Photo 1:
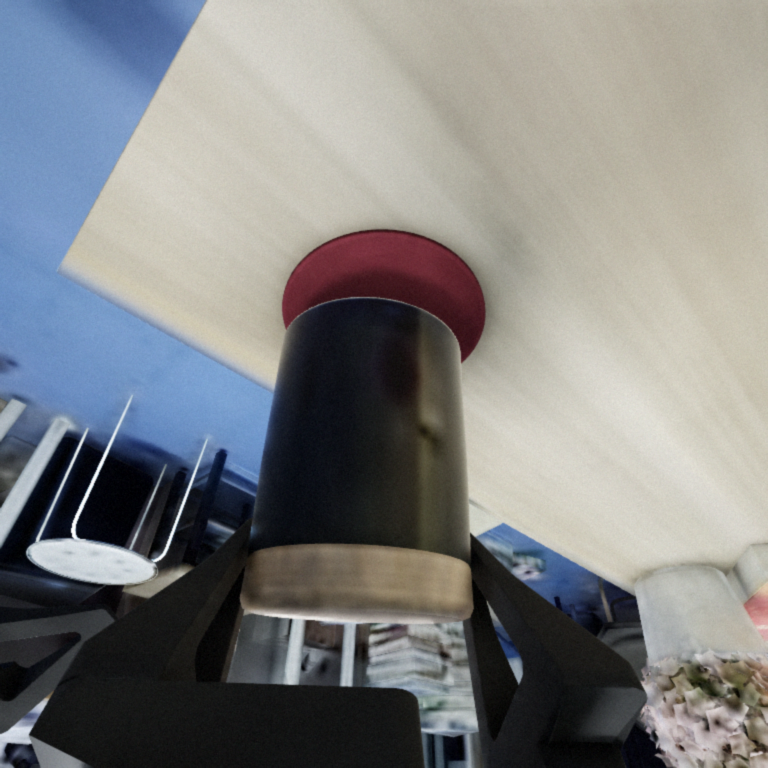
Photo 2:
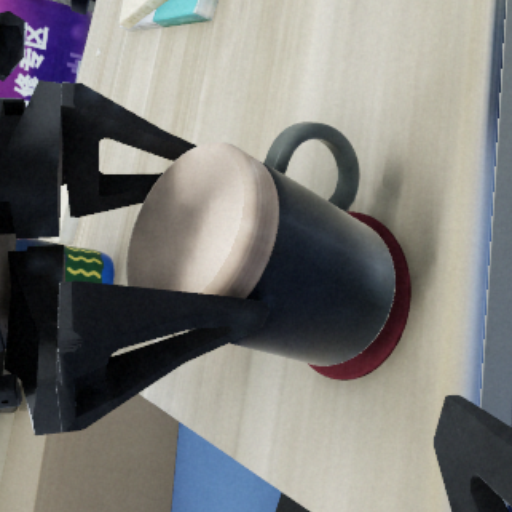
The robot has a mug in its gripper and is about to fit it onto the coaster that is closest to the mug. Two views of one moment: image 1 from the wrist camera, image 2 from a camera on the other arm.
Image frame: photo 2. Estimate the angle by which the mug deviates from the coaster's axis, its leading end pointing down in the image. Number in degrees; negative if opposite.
8

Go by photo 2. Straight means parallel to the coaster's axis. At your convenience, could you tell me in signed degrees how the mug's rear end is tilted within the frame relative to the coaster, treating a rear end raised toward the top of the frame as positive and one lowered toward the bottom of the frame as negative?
+8°

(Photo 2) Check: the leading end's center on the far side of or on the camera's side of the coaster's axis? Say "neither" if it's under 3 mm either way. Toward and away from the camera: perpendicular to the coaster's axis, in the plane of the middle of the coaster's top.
camera's side

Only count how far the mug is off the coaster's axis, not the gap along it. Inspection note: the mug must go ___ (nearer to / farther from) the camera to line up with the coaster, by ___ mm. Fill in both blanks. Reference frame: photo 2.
Farther from, 7.6 mm

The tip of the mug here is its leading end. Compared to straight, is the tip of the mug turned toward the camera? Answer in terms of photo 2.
No
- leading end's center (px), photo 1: (371, 354)
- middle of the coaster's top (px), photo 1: (384, 323)
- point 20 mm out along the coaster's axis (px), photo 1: (383, 354)
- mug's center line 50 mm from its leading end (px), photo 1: (365, 461)
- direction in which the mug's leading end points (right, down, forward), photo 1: [0.03, -0.86, 0.50]
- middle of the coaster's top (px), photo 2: (337, 291)
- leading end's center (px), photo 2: (328, 289)
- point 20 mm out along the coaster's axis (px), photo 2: (312, 287)
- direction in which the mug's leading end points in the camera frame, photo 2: [0.68, 0.37, 0.63]
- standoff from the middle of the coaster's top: 15.2 mm
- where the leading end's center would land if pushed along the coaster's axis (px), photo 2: (347, 293)
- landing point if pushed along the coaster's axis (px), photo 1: (373, 332)

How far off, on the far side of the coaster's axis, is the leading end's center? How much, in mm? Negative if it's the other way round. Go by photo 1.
5.6

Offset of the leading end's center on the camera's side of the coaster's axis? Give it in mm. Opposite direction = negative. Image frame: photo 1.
-5.6

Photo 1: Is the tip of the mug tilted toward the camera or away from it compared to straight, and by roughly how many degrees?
Toward the camera, 12°
